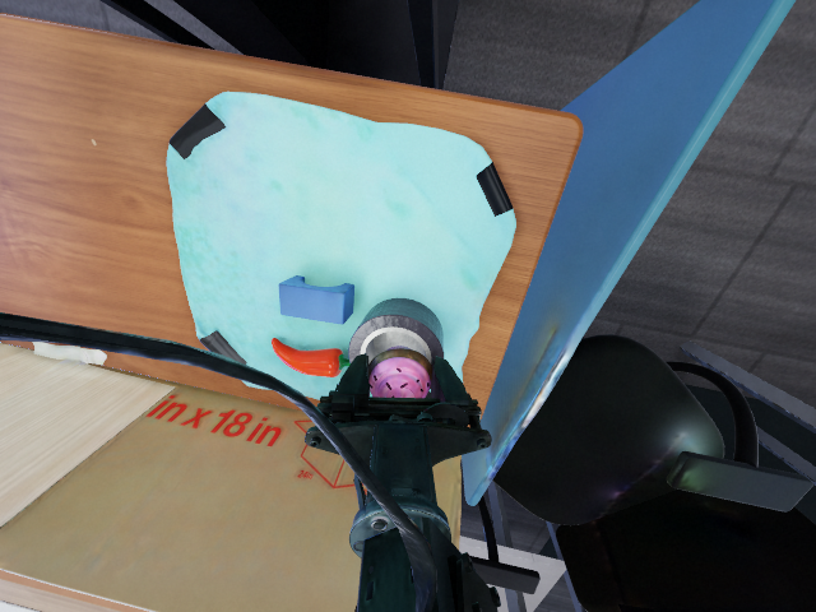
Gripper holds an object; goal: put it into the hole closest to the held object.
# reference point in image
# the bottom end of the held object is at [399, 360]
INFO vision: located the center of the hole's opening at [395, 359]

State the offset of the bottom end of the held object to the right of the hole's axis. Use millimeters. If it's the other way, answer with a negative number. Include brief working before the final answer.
Leading end at [399, 360], hole at [395, 359]
Gap along the axis ≈ 2.6 mm
Pushed straight in, it lands at [399, 358]
Its miss has a component of 4.1 px right
Scale that way ≈ 1.17 px/mm
Offset = 4.1 / 1.17 = 3.5 mm
Answer: 3.5
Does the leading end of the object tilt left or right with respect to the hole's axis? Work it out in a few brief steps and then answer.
Leading end at [399, 360]
30 mm back along its center line: [399, 383]
If it were straight, that would be at [393, 383]
The difference has a component of 6.3 px right
At about 1.36 px/mm, that's 6.3 / 1.36 = 4.6 mm
Its tail end leans asin(4.6 / 30) = 9° that way, so its leading end points left
Answer: left
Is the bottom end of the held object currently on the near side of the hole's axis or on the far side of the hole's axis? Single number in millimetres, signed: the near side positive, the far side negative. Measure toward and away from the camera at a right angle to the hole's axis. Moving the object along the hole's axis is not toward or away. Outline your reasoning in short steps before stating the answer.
Leading end at [399, 360], hole at [395, 359]
Gap along the axis ≈ 2.6 mm
Pushed straight in, it lands at [399, 358]
Its miss has a component of 1.5 px to the near side
Scale that way ≈ 0.98 px/mm
Offset = 1.5 / 0.98 = 1.5 mm
Answer: 1.5
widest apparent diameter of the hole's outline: 62 px
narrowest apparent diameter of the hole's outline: 52 px
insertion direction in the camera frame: [0.11, -0.37, 0.92]
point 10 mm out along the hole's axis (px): [393, 366]
